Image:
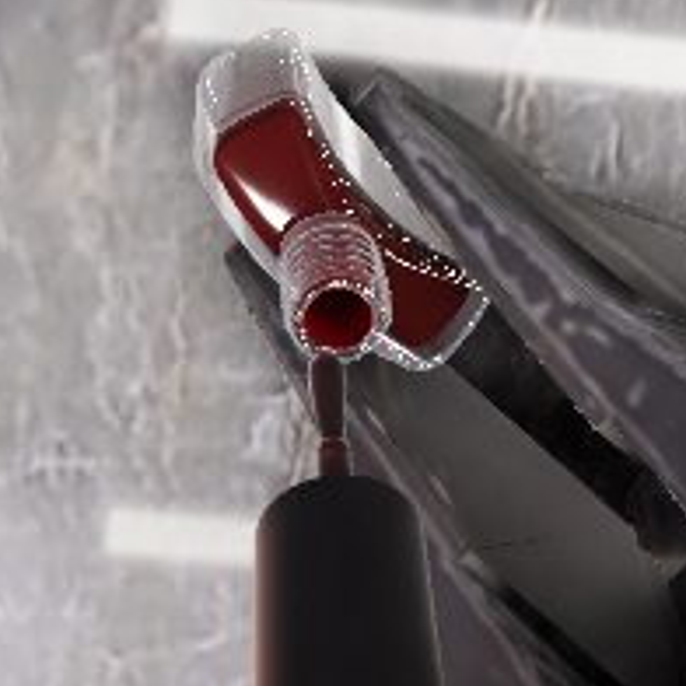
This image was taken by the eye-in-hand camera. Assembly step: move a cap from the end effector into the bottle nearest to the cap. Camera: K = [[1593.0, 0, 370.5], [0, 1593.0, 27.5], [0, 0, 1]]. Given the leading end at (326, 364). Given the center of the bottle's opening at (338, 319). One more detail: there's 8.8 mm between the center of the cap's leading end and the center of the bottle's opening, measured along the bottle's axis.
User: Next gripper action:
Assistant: Swing the cap's rear end 5.3° nearer to the camera, pivoting on its leading end. Shift the cap 1.6 mm to the right. Then guide it straight in.
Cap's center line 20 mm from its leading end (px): (334, 500)
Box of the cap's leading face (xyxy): [307, 349, 344, 379]
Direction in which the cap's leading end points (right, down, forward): [-0.06, -0.43, 0.90]
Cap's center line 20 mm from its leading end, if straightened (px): (333, 484)
